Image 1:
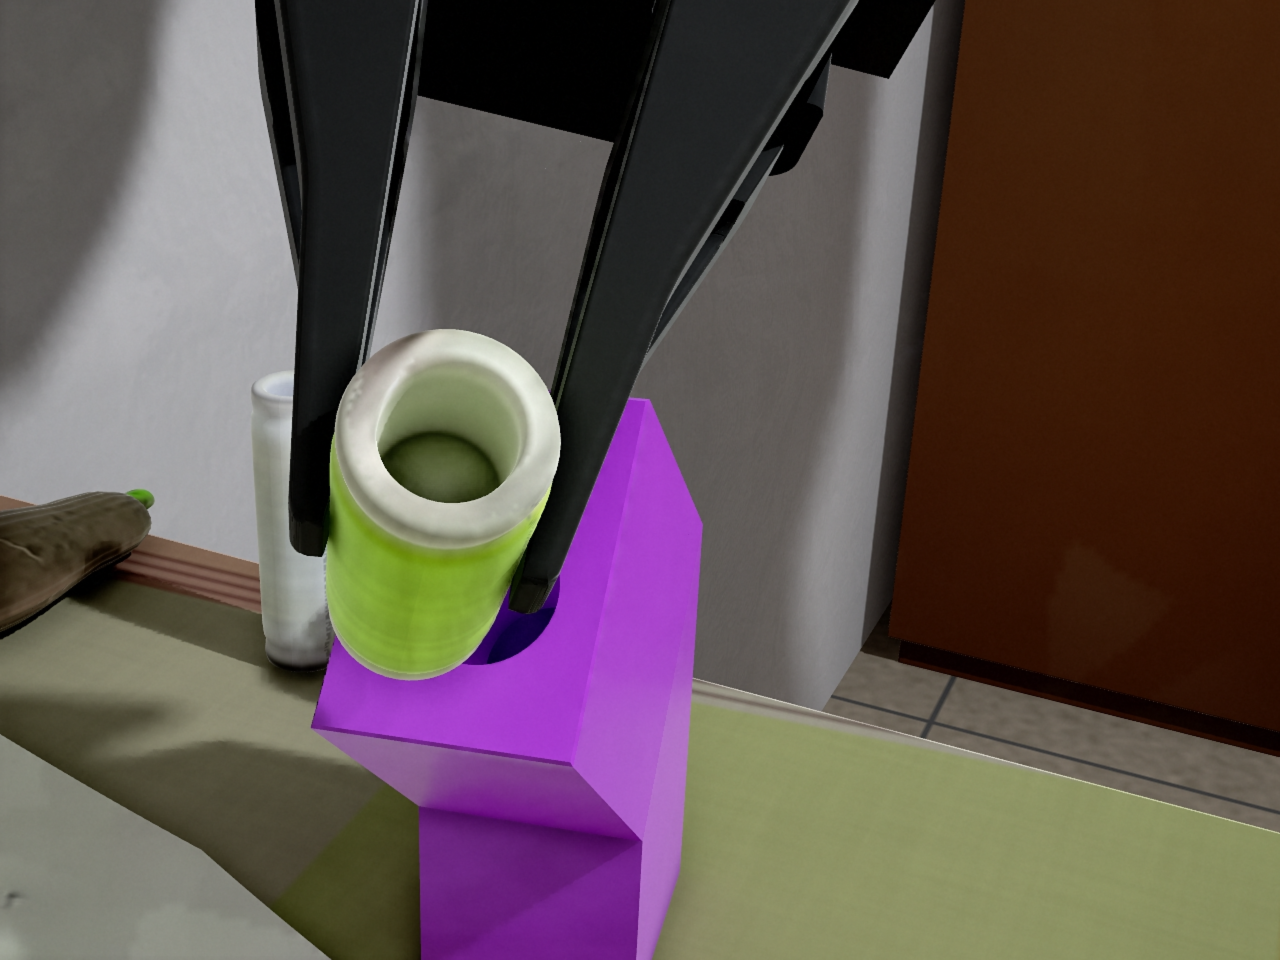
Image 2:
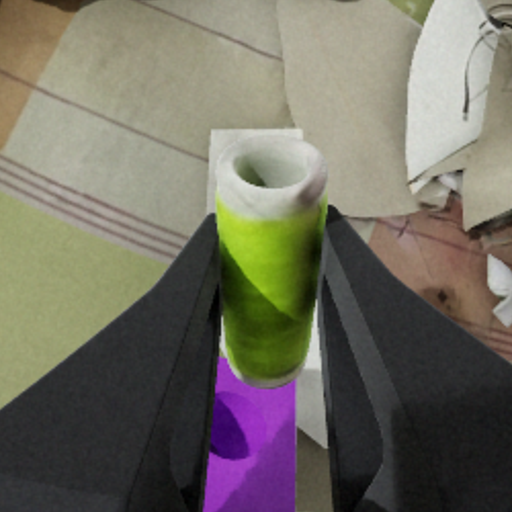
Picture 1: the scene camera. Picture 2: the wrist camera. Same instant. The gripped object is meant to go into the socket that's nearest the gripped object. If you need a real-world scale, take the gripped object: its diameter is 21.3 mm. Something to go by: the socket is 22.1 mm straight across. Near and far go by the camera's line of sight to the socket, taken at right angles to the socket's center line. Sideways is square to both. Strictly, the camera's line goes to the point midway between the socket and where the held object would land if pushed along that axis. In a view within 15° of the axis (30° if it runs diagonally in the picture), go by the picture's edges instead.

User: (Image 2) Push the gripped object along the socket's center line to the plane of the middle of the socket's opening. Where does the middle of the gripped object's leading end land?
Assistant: [233, 394]

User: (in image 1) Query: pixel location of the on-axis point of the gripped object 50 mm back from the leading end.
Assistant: [438, 480]

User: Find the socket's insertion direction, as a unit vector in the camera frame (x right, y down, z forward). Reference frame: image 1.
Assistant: [0.19, 0.40, 0.90]

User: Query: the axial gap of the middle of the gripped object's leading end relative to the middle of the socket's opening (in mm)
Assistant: 24.6 mm

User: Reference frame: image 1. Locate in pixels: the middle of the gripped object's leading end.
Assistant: [410, 603]

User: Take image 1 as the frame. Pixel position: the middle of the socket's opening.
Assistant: [484, 590]

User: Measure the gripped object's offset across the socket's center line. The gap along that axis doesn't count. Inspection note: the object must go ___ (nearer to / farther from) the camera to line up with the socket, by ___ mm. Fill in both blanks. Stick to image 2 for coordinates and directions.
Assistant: Nearer to, 9.0 mm

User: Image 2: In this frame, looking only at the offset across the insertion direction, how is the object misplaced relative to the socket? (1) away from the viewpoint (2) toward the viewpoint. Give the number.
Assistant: 1

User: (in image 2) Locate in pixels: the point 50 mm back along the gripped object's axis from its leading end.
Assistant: [271, 223]

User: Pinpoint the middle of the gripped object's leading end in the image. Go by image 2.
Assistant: [266, 358]

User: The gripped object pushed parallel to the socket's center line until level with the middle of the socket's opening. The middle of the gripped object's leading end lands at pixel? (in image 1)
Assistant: [465, 661]

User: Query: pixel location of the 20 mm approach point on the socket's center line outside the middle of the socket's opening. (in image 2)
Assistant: [257, 399]

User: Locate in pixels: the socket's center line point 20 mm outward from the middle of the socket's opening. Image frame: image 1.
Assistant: [442, 538]

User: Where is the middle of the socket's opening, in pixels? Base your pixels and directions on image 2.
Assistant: [230, 425]

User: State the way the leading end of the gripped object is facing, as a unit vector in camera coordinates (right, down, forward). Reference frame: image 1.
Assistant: [-0.18, 0.31, 0.93]
